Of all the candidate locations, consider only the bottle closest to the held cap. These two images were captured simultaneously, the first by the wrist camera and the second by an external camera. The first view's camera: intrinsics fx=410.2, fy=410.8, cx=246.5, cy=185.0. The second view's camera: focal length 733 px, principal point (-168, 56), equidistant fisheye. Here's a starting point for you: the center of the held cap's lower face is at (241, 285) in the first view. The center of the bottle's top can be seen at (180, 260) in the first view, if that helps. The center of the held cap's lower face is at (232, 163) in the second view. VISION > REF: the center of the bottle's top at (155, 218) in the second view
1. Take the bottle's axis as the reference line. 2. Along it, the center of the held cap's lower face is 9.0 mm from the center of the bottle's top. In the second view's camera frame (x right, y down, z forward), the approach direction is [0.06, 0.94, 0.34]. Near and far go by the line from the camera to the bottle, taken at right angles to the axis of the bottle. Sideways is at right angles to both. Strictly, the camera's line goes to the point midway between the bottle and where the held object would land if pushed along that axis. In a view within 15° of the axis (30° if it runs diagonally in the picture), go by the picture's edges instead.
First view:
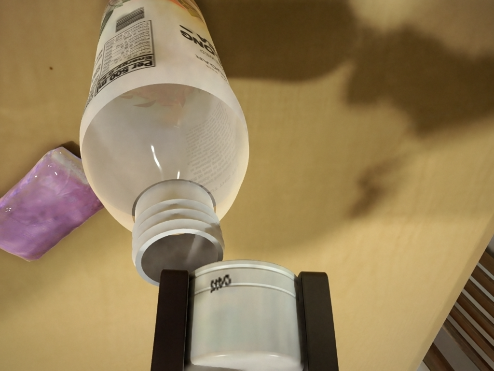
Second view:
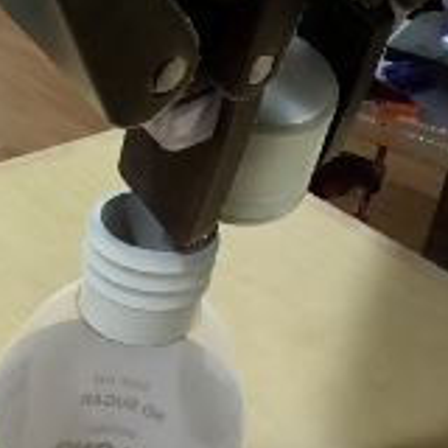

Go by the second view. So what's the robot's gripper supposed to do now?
Swing the held cap's back end 4 deg left and 17 deg farther from the camera, pivoting on its leading end. Shift the held cap 13.0 mm left and 10.4 mm closer to the camera. Then slide it straight on.
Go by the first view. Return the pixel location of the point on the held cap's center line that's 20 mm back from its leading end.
(242, 359)
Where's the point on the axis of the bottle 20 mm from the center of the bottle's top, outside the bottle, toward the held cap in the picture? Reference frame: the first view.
(186, 320)
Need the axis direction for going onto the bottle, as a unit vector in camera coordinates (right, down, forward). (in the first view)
[-0.21, -0.61, 0.76]
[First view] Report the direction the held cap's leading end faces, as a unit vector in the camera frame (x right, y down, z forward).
[-0.01, -0.79, 0.61]
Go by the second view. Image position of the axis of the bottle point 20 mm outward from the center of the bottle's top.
(170, 123)
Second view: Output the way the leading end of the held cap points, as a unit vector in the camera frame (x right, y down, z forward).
[0.14, 0.79, 0.60]
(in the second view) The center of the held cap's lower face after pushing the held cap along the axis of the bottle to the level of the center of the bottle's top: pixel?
(224, 202)
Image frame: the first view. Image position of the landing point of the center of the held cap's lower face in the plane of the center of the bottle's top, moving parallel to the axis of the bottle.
(236, 260)
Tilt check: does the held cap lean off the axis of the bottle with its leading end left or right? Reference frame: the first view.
Right
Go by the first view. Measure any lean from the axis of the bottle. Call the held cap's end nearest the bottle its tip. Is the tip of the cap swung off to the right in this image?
Yes.
